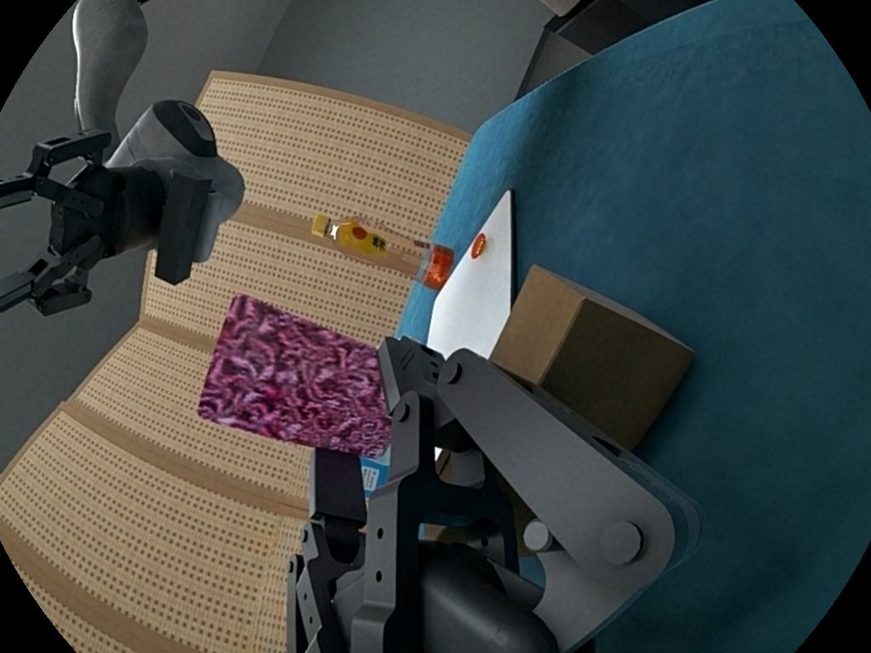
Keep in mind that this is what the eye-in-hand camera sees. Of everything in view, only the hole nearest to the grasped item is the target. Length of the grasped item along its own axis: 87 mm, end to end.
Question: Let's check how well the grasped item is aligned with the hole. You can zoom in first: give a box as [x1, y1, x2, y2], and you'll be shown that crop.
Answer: [90, 190, 520, 620]
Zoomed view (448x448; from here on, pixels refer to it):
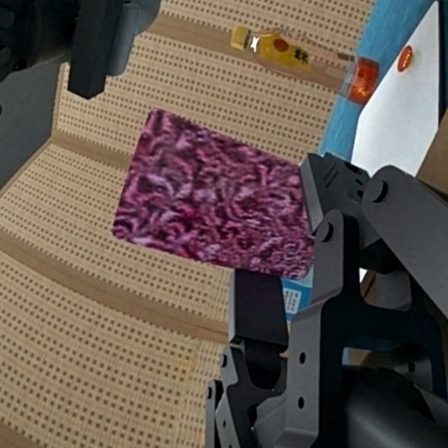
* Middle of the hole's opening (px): (386, 256)
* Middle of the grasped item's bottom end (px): (333, 239)
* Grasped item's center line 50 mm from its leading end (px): (223, 209)
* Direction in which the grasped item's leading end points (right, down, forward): [0.75, 0.35, 0.57]
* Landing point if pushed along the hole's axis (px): (364, 246)
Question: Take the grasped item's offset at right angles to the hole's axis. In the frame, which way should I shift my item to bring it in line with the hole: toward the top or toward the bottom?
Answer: bottom
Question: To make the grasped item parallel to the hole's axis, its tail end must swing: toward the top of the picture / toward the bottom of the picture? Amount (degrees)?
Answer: Up, 0.6°
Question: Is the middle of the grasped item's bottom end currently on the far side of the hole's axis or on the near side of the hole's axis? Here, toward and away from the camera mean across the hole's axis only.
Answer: Far side
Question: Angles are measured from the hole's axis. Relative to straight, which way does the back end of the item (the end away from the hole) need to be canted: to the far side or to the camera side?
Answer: Far side
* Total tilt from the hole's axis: 23.1°
